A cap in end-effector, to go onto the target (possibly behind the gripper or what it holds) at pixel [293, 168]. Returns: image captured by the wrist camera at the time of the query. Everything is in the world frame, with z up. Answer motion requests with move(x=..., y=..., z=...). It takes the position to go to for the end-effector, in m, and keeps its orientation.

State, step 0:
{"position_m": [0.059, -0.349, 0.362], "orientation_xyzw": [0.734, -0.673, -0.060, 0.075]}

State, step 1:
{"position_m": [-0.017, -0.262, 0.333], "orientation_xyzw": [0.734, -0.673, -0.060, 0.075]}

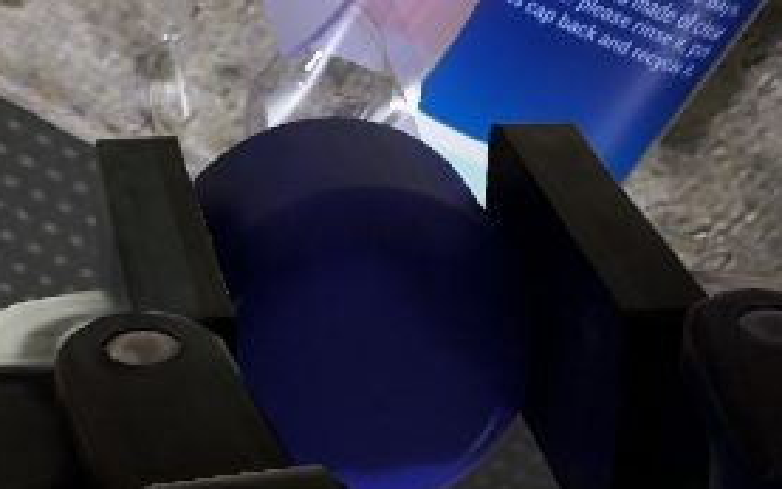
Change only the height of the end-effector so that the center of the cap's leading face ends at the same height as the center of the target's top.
move(x=-0.017, y=-0.262, z=0.320)
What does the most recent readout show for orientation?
[0.734, -0.673, -0.060, 0.075]
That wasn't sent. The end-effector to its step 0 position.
move(x=0.059, y=-0.349, z=0.362)
